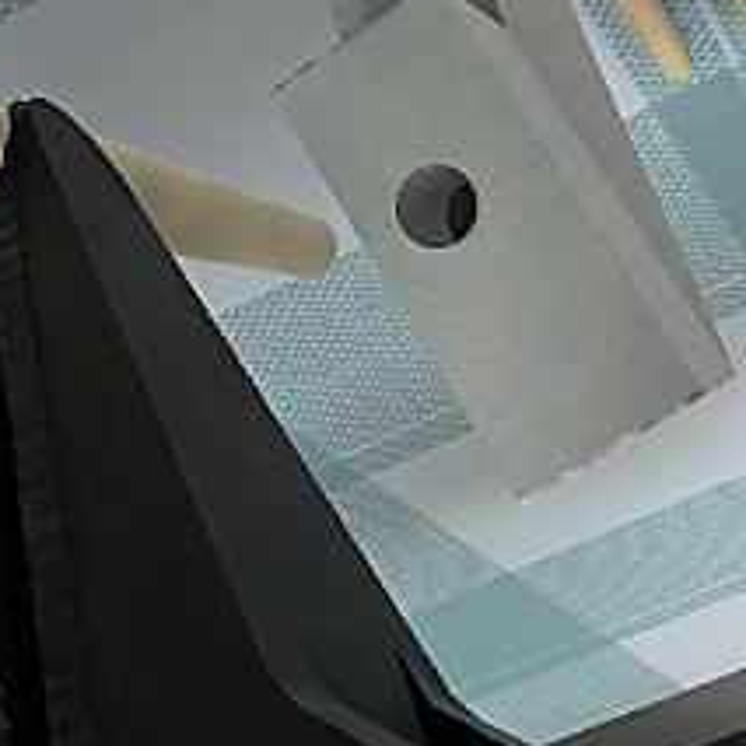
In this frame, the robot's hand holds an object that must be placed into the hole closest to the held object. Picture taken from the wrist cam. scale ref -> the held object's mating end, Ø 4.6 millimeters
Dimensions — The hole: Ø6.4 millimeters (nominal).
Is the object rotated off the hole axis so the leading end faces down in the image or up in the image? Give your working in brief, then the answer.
Leading end at x=311, y=247
20 mm back along its center line: x=194, y=216
If it were straight, that would be at x=202, y=238
The difference has a component of 22.5 px up in the image
At about 17.82 px/mm, that's 22.5 / 17.82 = 1.3 mm
Its tail end leans asin(1.3 / 20) = 4° that way, so its leading end points down in the image
Answer: down
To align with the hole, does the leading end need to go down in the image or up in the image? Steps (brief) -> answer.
Leading end at x=311, y=247, hole at x=436, y=206
Gap along the axis ≈ 16.9 mm
Pushed straight in, it lands at x=380, y=253
Its miss has a component of 46.5 px down in the image
Scale that way ≈ 13.21 px/mm
Offset = 46.5 / 13.21 = 3.5 mm
Answer: up
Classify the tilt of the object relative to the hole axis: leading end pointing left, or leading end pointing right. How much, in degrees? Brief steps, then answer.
Leading end at x=311, y=247
20 mm back along its center line: x=194, y=216
If it were straight, that would be at x=202, y=238
The difference has a component of 8.0 px left
At about 16.52 px/mm, that's 8.0 / 16.52 = 0.5 mm
Its tail end leans asin(0.5 / 20) = 1° that way, so its leading end points right
Answer: right, 1°
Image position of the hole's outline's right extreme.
x=478, y=205
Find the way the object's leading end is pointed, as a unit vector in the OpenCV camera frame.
[0.34, 0.19, 0.92]
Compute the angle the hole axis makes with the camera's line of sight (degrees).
14°
